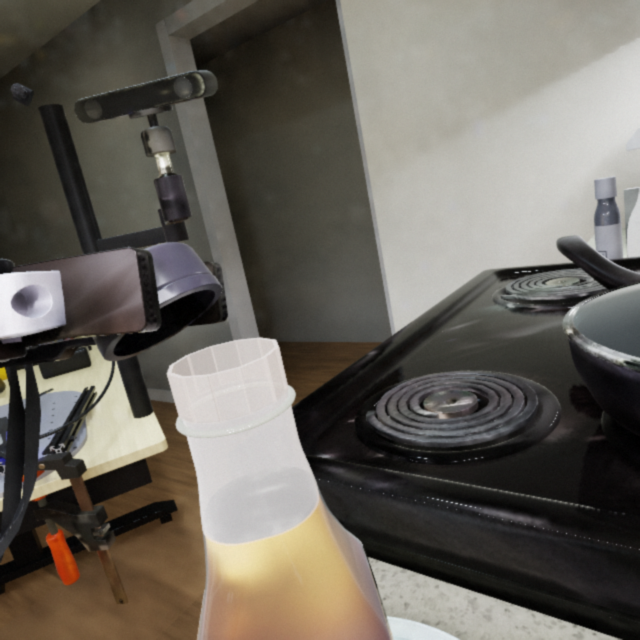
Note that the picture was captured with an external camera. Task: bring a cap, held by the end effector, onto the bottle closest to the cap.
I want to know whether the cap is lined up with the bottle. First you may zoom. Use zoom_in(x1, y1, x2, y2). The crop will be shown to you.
zoom_in(0, 130, 350, 480)
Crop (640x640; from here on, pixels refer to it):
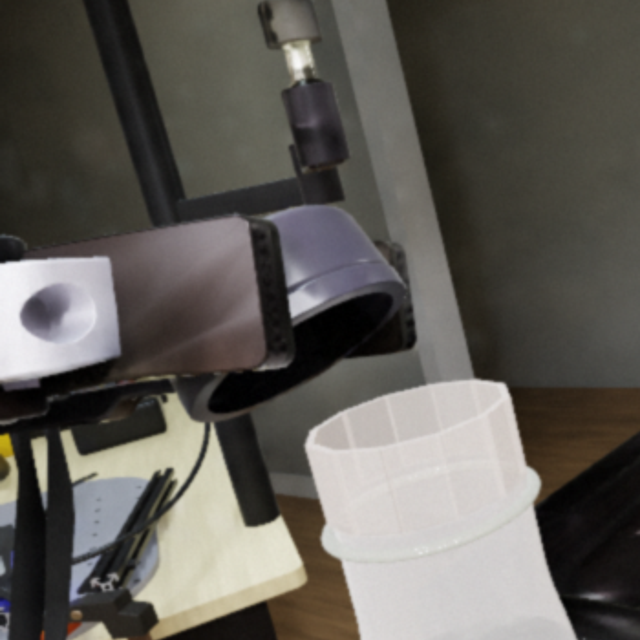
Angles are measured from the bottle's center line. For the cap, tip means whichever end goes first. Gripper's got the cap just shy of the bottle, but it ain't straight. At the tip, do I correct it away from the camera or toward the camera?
Away
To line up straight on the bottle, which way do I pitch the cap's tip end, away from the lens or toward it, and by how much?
Away from the lens, 24°
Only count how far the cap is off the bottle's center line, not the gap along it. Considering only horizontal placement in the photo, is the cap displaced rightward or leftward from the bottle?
It's displaced leftward.
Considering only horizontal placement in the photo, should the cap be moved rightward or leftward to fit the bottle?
It should be moved rightward.
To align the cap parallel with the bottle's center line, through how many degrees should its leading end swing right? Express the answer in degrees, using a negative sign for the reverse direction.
-18
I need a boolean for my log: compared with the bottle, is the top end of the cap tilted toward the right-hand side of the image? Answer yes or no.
no
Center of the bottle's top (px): (409, 413)
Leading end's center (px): (305, 354)
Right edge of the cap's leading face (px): (409, 291)
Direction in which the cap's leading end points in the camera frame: [0.58, 0.81, -0.08]
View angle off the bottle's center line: 75°
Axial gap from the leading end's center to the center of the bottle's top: 14 mm
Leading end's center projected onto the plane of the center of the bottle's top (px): (326, 429)
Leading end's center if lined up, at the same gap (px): (389, 337)
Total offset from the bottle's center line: 15 mm
